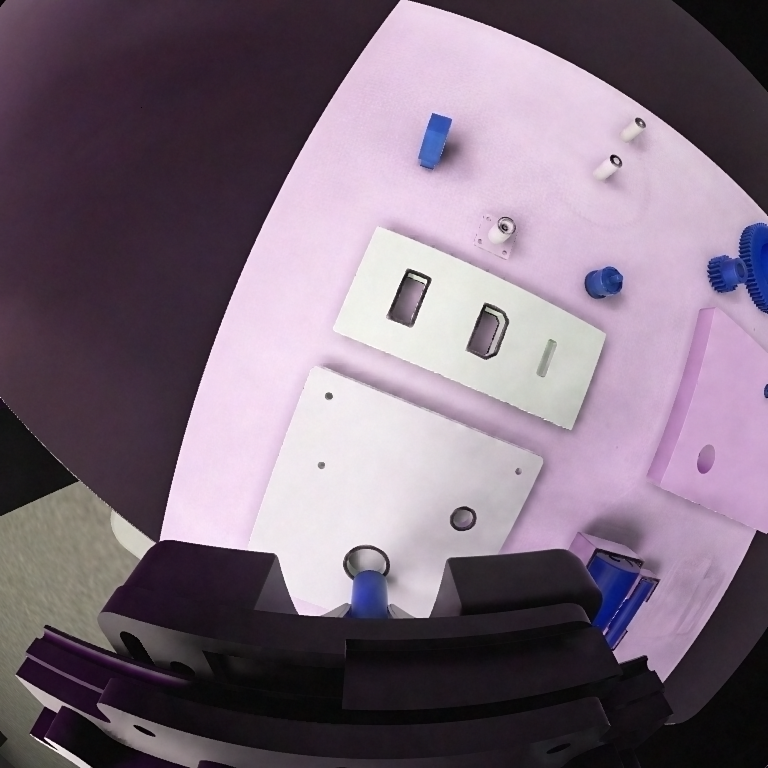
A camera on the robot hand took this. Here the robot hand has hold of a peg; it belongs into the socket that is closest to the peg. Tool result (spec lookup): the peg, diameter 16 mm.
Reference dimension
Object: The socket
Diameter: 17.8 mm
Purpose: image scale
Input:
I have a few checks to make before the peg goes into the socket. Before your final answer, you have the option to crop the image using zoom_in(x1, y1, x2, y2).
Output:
zoom_in(300, 490, 430, 620)
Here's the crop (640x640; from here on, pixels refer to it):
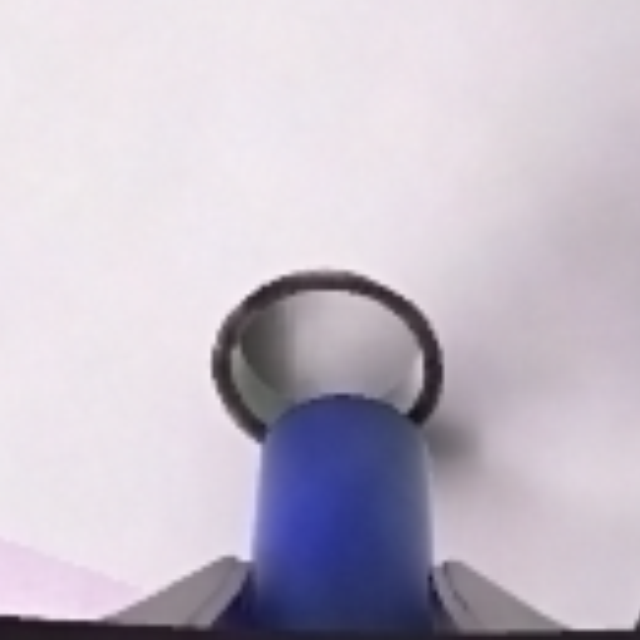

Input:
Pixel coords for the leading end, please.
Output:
x=344, y=460

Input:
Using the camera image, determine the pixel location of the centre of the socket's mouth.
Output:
x=327, y=371

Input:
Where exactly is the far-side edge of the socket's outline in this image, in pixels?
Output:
x=324, y=449

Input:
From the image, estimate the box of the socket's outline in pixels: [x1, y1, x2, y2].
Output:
[231, 290, 423, 448]

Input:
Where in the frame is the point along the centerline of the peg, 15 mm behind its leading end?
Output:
x=342, y=551

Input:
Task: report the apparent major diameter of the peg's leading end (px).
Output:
170 px

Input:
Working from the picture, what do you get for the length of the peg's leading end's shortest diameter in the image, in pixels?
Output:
135 px

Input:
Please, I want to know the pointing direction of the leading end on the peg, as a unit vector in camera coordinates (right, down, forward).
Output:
[-0.02, -0.07, 1.00]

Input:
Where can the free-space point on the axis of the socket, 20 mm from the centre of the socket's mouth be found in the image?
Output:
x=322, y=487

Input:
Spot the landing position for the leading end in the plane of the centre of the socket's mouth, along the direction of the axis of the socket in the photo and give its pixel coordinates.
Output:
x=345, y=440

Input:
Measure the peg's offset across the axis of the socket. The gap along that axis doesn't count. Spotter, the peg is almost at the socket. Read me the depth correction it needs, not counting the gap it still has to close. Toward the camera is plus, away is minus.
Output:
+7.8 mm

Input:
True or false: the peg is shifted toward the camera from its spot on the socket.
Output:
False
